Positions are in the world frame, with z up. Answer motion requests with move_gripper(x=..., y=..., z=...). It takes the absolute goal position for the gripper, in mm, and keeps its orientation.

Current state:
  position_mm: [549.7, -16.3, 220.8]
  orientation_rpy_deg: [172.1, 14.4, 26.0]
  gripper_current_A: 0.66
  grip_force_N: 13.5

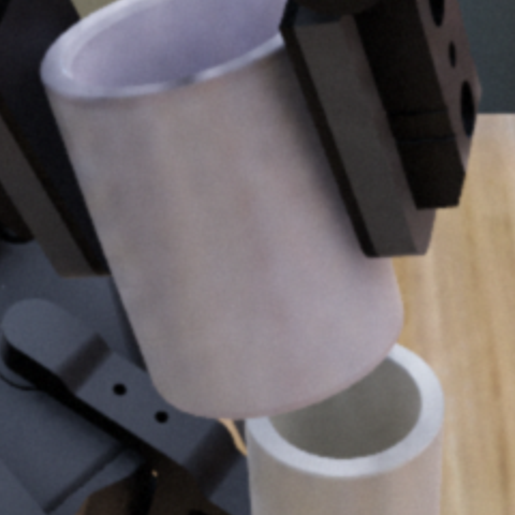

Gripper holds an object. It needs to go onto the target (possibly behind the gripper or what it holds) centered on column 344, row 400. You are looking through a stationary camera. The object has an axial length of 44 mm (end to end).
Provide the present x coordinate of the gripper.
549.7
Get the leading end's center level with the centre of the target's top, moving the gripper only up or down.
move_gripper(x=549.7, y=-16.3, z=211.7)
